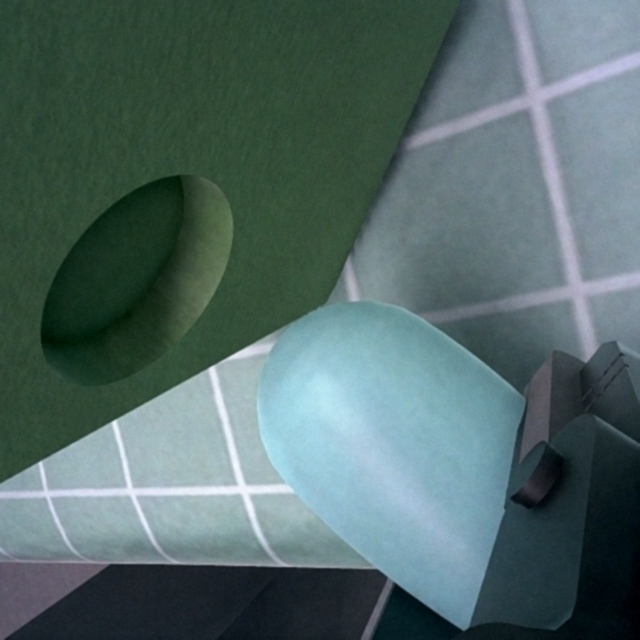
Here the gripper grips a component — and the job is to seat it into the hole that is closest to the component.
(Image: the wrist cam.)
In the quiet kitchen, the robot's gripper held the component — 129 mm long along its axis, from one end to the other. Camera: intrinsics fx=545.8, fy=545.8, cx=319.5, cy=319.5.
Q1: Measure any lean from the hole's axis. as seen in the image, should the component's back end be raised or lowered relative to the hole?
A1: it should be raised.
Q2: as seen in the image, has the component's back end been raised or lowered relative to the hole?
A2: it's been lowered.
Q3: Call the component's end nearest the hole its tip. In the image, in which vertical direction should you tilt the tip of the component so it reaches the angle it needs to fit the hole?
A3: Down
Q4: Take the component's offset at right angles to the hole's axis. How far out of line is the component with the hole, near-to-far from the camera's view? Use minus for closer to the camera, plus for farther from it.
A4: +19 mm
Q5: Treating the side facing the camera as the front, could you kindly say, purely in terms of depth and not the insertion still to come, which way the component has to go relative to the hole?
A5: Toward the front
